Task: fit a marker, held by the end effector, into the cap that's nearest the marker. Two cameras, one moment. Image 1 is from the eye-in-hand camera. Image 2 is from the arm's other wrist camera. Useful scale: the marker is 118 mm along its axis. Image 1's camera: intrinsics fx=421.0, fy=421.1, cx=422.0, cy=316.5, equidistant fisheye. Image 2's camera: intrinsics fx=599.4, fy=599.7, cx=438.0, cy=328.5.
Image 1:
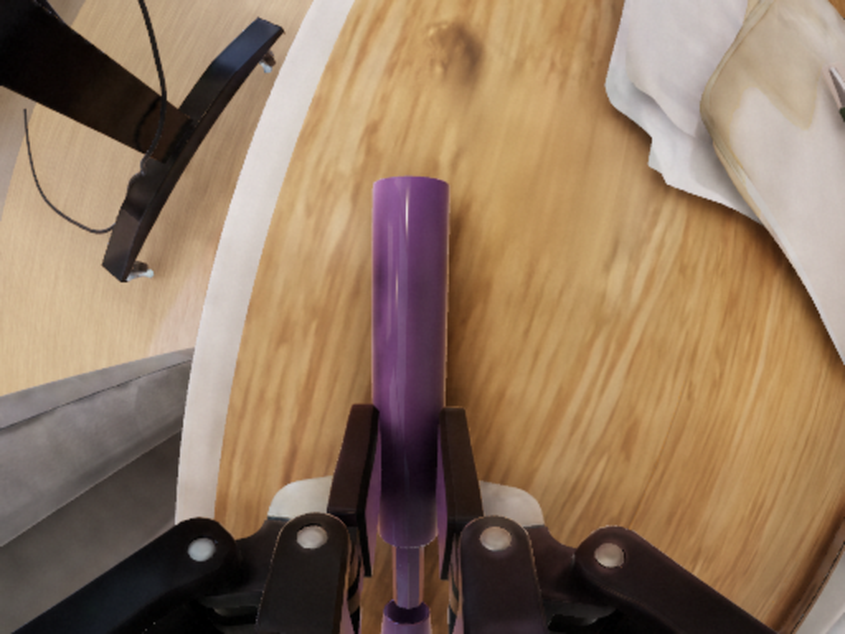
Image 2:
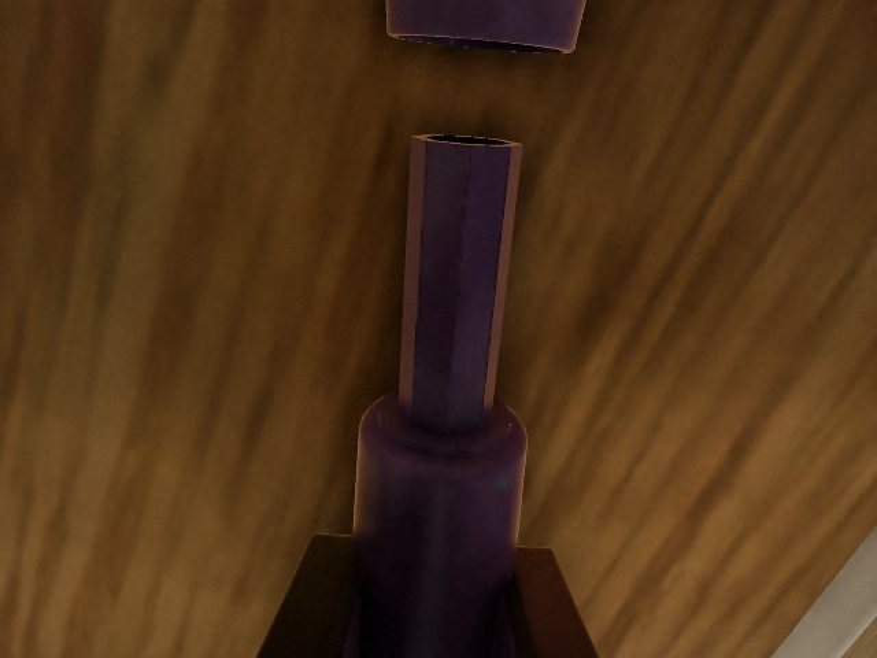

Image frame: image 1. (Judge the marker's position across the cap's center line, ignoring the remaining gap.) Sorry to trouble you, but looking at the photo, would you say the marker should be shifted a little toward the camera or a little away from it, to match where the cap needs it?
away

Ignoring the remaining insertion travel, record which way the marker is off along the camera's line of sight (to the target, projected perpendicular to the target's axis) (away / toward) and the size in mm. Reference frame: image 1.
Toward, 2.0 mm

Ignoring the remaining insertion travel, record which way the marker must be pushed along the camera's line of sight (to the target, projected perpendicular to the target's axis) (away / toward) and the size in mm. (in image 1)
Away, 2.0 mm
